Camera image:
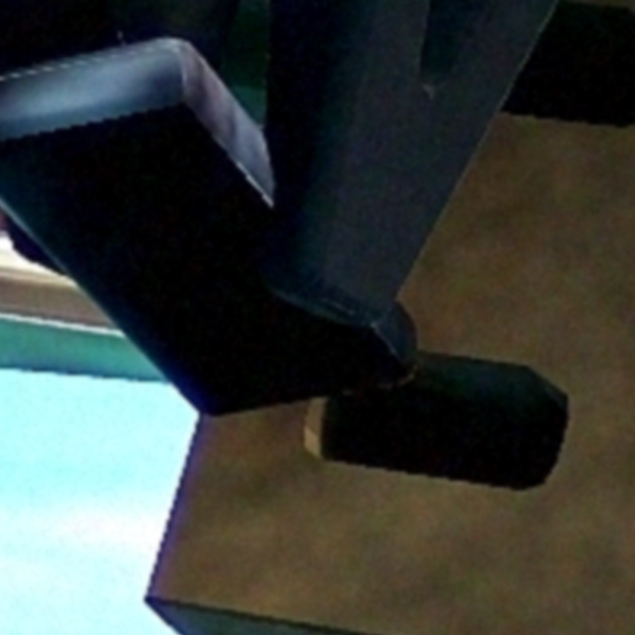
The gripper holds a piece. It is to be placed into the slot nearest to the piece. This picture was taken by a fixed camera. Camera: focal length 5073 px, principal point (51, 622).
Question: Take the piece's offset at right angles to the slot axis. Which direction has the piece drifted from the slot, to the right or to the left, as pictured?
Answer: It has drifted to the left.
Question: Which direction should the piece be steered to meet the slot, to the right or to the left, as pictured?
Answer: It should be steered to the right.
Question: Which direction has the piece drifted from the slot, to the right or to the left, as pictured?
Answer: It has drifted to the left.
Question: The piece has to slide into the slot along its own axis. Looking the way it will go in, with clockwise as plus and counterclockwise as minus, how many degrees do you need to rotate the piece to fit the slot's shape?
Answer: +19°
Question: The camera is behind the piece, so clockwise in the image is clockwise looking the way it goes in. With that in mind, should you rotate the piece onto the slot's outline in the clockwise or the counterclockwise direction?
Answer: Rotate it in the clockwise direction.
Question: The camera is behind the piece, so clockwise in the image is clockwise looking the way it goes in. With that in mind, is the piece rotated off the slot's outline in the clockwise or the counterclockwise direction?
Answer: It's rotated off in the counterclockwise direction.
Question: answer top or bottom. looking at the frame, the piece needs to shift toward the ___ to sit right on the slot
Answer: bottom
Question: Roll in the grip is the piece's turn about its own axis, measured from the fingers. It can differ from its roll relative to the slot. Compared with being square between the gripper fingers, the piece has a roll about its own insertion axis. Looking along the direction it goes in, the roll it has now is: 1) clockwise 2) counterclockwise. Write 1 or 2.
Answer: 2
